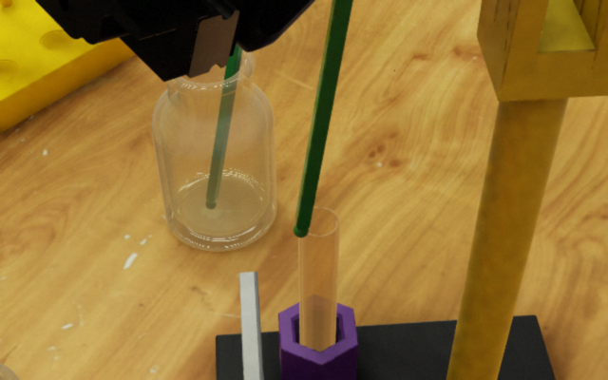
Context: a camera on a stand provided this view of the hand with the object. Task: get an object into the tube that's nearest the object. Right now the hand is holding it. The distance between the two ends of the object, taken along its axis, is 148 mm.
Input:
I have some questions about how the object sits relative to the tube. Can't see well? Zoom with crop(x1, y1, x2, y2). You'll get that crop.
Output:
crop(220, 110, 390, 280)
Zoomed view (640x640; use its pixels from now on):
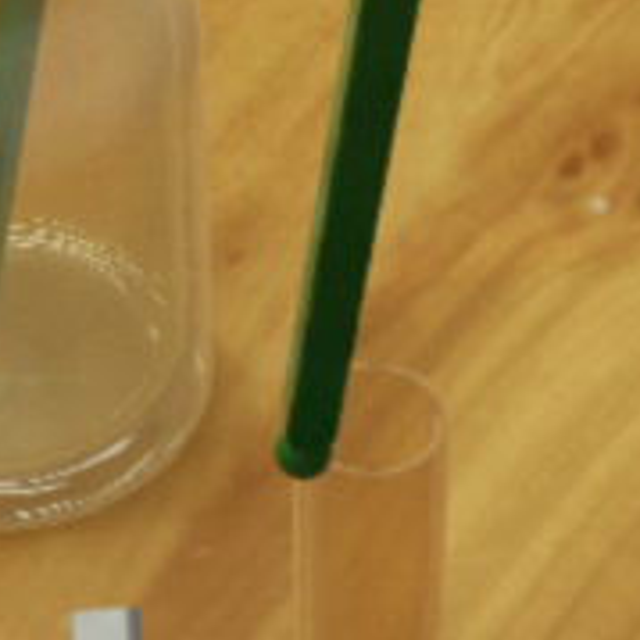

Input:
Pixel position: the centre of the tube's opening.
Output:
(371, 419)

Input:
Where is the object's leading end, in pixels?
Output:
(300, 468)

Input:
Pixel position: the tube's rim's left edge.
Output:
(305, 418)

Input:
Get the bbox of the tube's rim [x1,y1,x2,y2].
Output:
[305, 370, 438, 469]

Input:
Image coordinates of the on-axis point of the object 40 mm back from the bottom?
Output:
(363, 119)

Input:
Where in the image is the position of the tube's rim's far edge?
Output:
(371, 370)

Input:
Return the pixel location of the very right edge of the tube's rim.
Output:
(438, 419)

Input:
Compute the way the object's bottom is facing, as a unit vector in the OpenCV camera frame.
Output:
[-0.11, 0.64, 0.76]

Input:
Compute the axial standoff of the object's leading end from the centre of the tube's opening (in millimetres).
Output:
2.1 mm

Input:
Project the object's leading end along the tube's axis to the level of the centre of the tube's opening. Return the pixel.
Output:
(300, 486)

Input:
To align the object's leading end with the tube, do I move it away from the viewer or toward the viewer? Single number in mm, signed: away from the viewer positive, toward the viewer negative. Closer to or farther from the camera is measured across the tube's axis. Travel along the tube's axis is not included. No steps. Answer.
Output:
7.1

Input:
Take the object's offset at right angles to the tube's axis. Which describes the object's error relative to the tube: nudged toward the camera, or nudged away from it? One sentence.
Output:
It's nudged toward the camera.

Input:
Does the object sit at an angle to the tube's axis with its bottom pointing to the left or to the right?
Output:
Left

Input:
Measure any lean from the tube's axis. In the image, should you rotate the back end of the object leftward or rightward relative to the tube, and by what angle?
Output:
Leftward, 6°

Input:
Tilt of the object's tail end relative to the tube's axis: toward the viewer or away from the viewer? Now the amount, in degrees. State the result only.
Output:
Toward, 4°

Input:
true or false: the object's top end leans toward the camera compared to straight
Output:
true

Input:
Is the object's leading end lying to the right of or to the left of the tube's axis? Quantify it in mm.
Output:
Left, 5.6 mm

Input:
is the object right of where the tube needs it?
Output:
no

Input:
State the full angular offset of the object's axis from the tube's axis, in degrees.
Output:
8°
